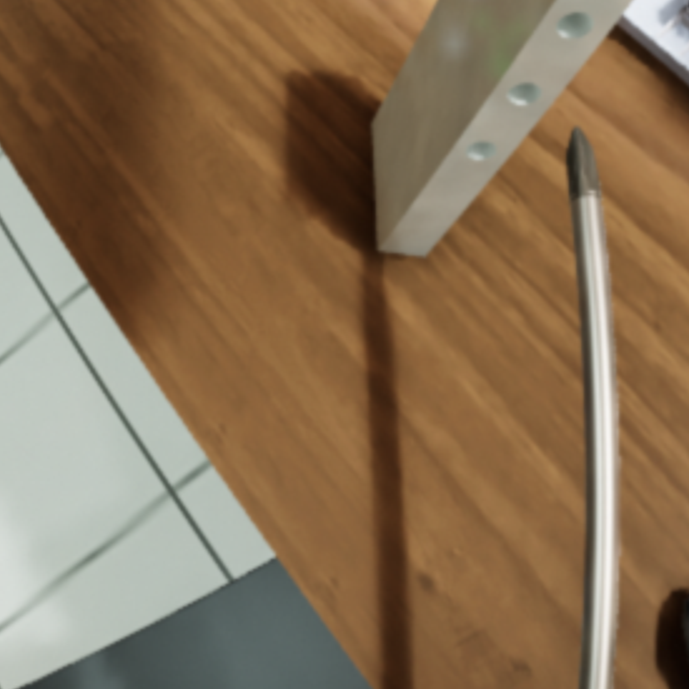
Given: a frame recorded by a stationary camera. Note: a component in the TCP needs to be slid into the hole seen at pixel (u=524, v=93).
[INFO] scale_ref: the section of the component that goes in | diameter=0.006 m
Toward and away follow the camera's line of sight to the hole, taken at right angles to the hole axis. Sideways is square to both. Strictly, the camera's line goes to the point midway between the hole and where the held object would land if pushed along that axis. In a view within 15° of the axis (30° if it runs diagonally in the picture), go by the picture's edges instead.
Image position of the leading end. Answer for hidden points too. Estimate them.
(576, 127)
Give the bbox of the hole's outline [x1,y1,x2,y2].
[507, 83, 541, 104]
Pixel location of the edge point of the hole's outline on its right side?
(541, 90)
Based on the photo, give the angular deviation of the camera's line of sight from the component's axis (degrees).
64
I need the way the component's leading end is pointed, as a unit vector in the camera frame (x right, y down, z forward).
[0.05, -0.96, 0.29]
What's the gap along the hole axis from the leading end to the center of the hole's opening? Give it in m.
0.0102 m
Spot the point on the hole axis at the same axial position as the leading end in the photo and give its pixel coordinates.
(532, 136)
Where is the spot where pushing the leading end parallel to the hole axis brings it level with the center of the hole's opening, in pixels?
(567, 84)
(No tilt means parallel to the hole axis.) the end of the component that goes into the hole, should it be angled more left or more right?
left
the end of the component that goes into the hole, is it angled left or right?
right
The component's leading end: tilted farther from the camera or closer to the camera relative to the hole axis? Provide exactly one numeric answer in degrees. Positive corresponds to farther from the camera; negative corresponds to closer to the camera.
-8
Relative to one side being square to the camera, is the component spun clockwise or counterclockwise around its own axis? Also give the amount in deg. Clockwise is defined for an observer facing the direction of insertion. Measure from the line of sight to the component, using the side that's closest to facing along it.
Can't tell exactly from this view: probably between 60 deg clockwise and 28 deg clockwise. A closer look or another angle would help.
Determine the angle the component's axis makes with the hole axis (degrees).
8
